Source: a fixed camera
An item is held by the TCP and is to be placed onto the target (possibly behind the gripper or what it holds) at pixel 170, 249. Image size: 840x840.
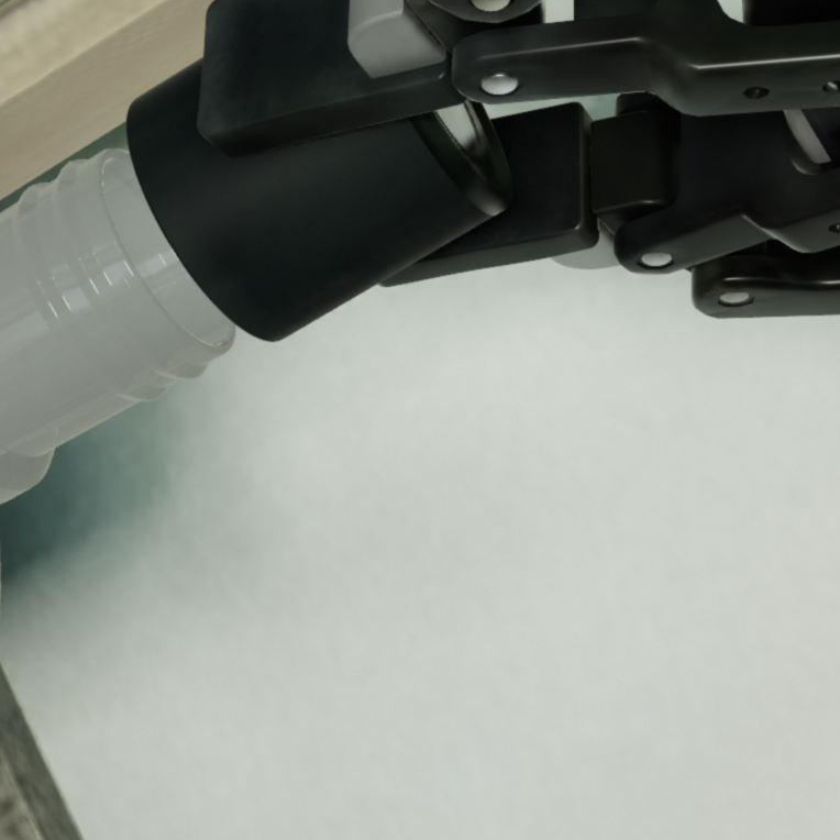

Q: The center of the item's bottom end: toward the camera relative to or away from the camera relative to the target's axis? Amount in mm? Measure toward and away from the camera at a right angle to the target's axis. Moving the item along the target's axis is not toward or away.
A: 3.5 mm away
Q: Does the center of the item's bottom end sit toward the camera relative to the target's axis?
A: No
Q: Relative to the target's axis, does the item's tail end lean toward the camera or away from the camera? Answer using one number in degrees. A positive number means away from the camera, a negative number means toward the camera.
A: -1
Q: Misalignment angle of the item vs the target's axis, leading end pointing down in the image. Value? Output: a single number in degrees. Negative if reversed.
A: 0
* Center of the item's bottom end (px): (209, 220)
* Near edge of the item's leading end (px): (167, 244)
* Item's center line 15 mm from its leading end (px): (294, 170)
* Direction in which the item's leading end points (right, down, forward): [-0.85, 0.46, 0.26]
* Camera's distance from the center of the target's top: 27.9 cm
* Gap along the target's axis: 6.3 mm
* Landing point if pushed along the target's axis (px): (174, 241)
